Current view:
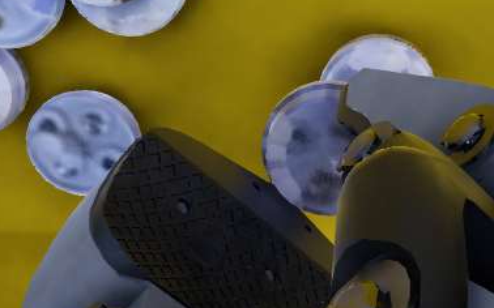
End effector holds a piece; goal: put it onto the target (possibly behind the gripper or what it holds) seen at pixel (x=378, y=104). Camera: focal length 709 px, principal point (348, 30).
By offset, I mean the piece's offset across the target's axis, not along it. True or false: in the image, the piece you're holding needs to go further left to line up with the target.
False

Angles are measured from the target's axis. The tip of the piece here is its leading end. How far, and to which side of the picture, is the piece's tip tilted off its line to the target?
4° to the right

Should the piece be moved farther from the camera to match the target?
No

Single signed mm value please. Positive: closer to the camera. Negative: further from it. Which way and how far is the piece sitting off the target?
-0.8

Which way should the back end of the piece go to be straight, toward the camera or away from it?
Away from the camera, by 8°.

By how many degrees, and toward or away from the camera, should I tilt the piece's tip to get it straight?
8 degrees, toward the camera.
